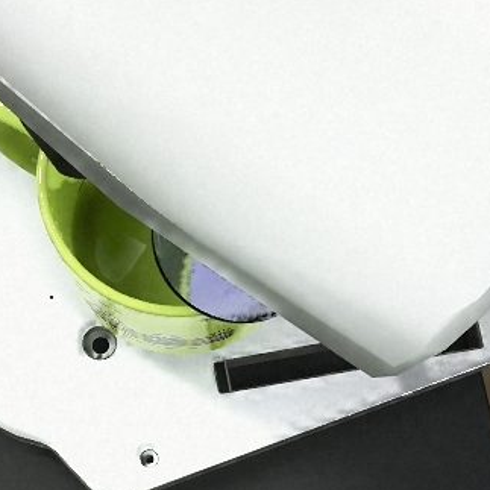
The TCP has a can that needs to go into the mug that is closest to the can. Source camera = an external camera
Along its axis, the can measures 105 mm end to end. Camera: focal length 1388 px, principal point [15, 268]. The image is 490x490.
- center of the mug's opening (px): [178, 174]
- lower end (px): [239, 235]
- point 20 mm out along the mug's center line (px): [177, 156]
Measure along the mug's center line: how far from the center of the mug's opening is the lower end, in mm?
Unclear when looking along the axis: probably 0 to 27 mm. A look from the side would settle it.
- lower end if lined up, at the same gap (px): [178, 171]
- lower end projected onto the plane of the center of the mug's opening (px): [238, 238]
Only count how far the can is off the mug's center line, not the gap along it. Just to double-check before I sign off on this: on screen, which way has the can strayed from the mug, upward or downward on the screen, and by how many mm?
Downward, 19.9 mm
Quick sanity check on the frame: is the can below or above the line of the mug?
Below
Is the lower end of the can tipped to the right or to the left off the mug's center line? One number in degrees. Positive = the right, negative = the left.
-7
